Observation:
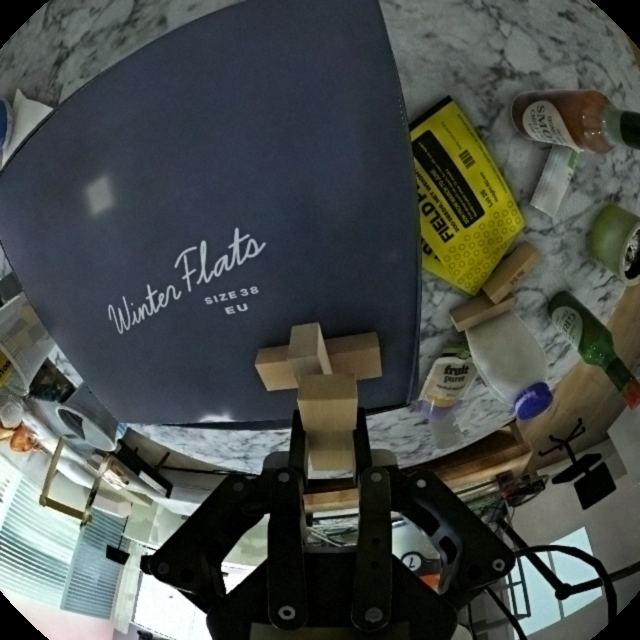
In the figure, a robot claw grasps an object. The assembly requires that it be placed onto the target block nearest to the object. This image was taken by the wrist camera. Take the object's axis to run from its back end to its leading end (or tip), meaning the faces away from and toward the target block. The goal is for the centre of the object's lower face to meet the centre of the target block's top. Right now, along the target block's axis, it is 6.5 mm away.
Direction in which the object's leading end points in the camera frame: [0.01, -0.60, 0.80]

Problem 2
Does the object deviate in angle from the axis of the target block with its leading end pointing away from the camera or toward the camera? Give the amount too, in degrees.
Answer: Toward, 1°
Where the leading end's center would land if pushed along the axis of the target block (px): (330, 410)
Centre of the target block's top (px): (319, 405)

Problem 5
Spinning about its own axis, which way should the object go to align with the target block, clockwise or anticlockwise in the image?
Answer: It should go anticlockwise.

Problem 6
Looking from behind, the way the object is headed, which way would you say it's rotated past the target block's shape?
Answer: Clockwise.
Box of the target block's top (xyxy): [289, 356, 341, 439]

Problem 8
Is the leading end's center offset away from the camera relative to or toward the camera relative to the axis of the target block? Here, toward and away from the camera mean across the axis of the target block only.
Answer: Away

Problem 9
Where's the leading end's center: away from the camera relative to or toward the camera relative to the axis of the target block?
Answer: Away
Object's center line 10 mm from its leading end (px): (330, 435)
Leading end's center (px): (330, 419)

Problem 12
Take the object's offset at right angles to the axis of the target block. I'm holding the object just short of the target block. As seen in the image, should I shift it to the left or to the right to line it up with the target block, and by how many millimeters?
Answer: To the left, 6.0 mm

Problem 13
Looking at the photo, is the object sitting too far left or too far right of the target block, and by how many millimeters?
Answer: Too far right, 6.0 mm
